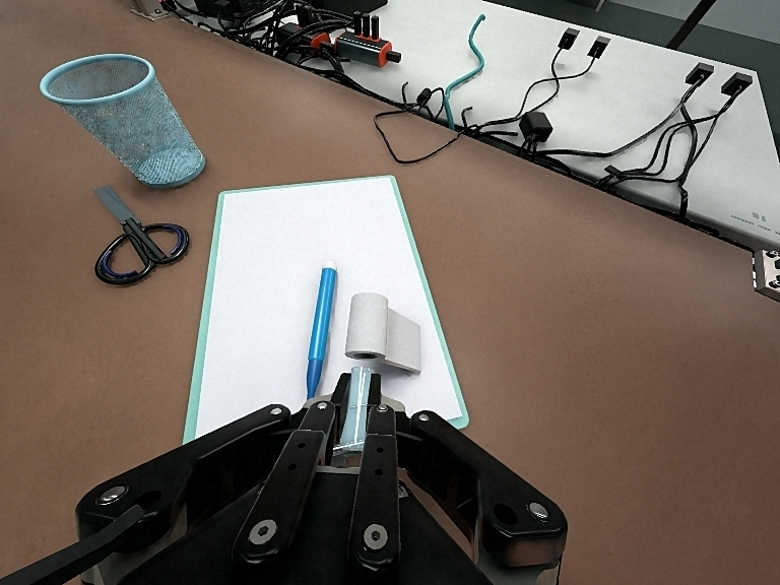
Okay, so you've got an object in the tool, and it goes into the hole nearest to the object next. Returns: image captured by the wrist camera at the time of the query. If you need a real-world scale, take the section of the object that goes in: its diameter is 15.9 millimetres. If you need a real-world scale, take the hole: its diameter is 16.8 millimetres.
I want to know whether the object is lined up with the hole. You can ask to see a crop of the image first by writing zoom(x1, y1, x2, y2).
zoom(290, 310, 440, 460)
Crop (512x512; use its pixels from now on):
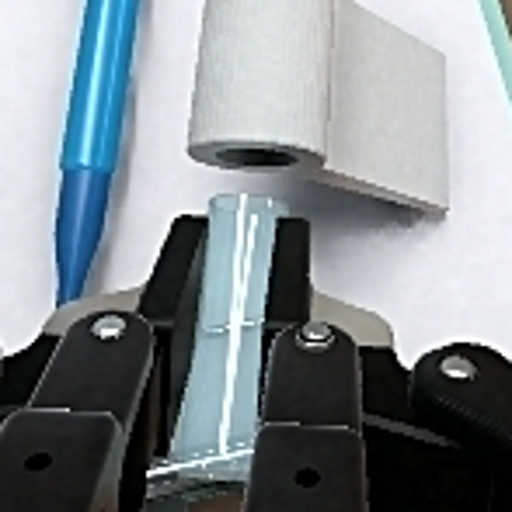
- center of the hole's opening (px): x=256, y=158
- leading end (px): x=249, y=205
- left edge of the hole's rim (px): x=214, y=155
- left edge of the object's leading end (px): x=208, y=201
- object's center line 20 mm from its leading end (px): x=236, y=316
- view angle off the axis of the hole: 78°
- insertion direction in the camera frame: [0.04, -0.89, 0.46]
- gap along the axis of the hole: 9.9 mm
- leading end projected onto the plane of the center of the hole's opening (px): x=253, y=154
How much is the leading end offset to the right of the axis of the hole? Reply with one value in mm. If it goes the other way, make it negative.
-0.7
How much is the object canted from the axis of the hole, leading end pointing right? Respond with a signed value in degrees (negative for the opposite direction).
2
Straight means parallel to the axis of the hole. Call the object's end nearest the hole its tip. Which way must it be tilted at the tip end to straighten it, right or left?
left
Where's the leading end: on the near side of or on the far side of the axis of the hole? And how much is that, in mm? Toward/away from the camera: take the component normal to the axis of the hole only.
Hard to tell from this view: probably between 10.0 mm to the near side and 3.0 mm to the far side. I'd look again from closer, or from another side.
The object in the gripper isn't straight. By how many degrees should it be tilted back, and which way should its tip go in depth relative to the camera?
5°, tip toward the camera
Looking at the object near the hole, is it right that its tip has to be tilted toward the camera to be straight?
Yes
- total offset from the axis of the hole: 3.4 mm
